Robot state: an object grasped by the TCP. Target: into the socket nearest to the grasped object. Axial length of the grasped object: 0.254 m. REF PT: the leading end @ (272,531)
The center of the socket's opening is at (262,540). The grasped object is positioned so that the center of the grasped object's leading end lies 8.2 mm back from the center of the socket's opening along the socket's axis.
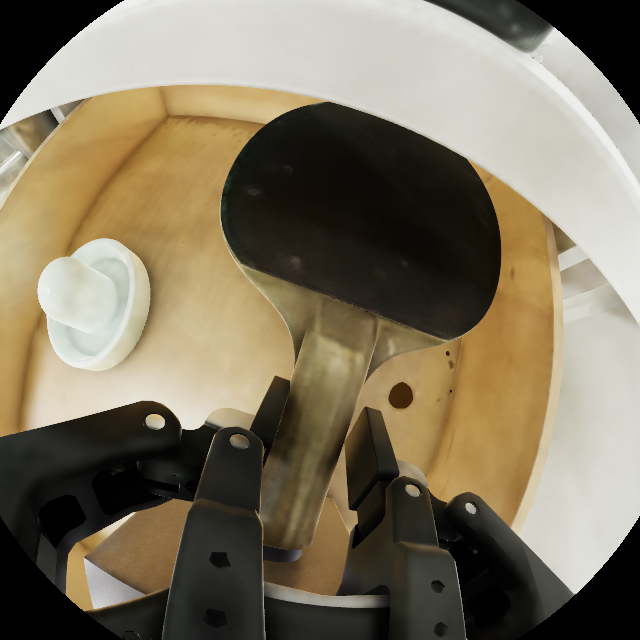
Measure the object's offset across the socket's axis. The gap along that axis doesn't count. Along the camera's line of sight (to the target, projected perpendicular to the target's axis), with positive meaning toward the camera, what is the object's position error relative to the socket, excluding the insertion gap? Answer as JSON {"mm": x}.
{"mm": 2}
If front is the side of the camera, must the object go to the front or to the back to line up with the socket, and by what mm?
To the back, 2 mm.
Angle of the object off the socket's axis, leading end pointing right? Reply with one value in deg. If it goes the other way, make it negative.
-2
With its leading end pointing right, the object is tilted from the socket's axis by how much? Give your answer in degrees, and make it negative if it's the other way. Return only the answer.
-2
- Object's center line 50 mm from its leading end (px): (309,428)
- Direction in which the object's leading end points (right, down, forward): [-0.32, 0.92, -0.24]
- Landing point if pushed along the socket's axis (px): (267,544)
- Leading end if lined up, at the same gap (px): (266,526)
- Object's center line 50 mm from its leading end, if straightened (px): (305,426)
